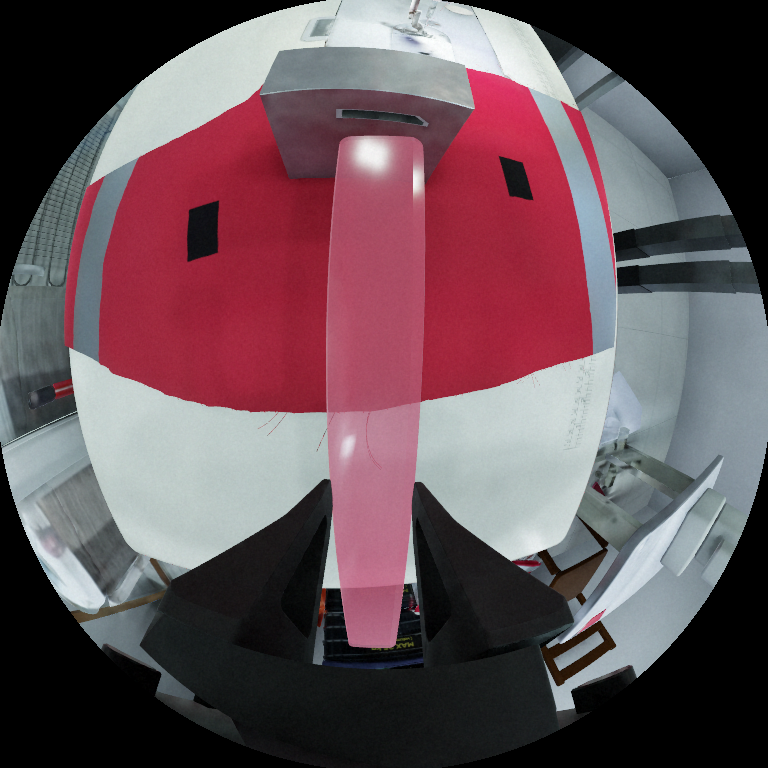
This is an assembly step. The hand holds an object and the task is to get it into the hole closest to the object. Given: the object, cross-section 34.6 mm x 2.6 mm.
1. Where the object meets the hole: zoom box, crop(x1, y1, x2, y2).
crop(170, 30, 640, 500)
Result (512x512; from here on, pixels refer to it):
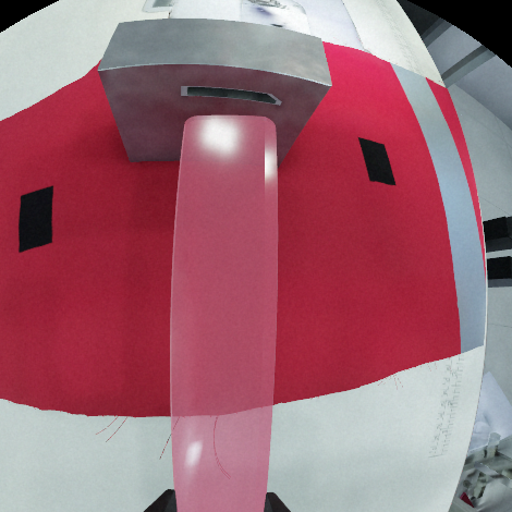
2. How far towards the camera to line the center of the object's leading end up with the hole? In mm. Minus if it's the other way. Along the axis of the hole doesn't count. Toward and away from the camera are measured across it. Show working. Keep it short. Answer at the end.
Leading end at [230, 117], hole at [232, 93]
Gap along the axis ≈ 18.3 mm
Pushed straight in, it lands at [231, 88]
Its miss has a component of 4.8 px closer to the camera
Scale that way ≈ 1.48 px/mm
Offset = 4.8 / 1.48 = 3.2 mm
Answer: -3.2
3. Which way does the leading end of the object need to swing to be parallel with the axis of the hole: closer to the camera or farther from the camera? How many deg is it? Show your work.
If it were straight, the object would be seen about 49° from end-on
It's seen about 47° from end-on
Its back end leans 49 - 47 = 2° closer to the camera, so its leading end points farther from the camera
Answer: 2 degrees closer
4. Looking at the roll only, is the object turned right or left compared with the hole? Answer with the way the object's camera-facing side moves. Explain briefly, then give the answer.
Across its leading end, its midline runs from [189, 118] to [271, 119]
Matched to the hole, that would run from [189, 114] to [270, 122]
So it's rolled about 8° left
Answer: left
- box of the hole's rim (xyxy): [187, 86, 276, 103]
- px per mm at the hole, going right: 2.4
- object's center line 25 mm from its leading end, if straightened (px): [228, 165]
